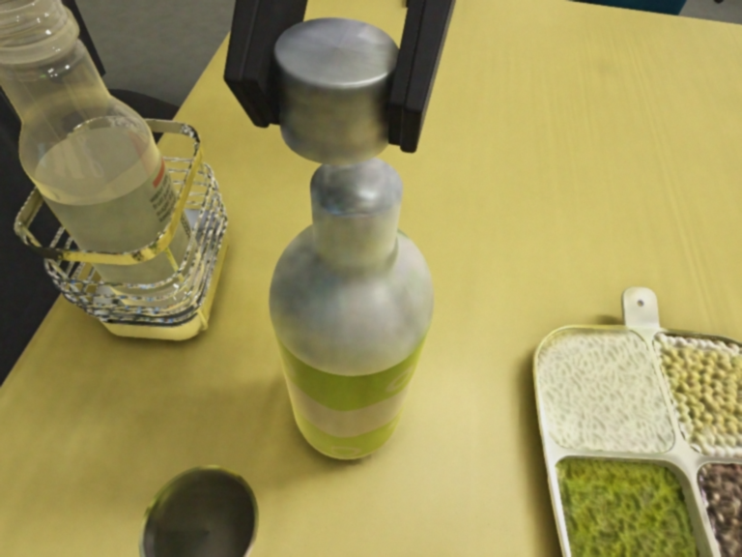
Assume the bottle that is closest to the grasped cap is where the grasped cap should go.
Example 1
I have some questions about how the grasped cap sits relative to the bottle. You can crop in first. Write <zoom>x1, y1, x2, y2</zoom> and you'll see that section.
<zoom>250, 0, 570, 320</zoom>
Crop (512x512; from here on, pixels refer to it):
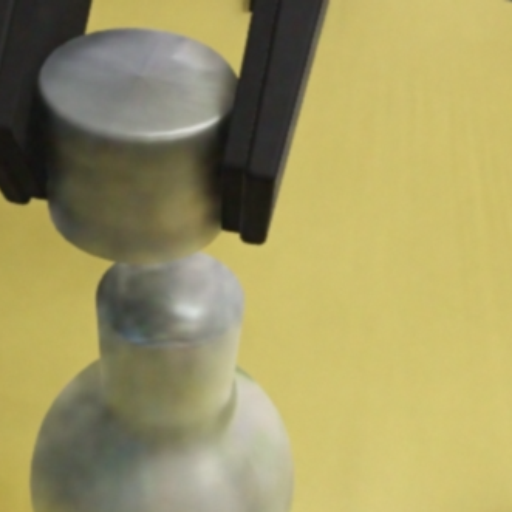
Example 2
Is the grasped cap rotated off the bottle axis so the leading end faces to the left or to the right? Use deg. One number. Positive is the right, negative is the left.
-0.6
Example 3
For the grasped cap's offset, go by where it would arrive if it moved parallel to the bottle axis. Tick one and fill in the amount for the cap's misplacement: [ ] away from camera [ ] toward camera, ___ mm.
Away from camera, 2 mm
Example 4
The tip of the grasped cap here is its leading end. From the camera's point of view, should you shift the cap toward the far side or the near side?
The near side
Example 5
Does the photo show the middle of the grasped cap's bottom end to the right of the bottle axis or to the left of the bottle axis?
Left
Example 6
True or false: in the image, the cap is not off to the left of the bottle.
False
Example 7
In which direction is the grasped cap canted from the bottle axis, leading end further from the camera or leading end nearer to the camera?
Nearer
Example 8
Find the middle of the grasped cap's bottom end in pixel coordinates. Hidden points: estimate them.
[138, 209]
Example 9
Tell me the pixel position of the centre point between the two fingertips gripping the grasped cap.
[125, 187]
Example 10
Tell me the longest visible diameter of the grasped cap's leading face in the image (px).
178
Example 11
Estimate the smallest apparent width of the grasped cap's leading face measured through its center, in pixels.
112
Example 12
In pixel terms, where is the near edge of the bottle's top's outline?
[170, 354]
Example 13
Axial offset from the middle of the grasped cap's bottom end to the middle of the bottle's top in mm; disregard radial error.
18 mm
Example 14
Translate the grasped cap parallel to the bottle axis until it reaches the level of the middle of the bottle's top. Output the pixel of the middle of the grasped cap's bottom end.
[139, 290]
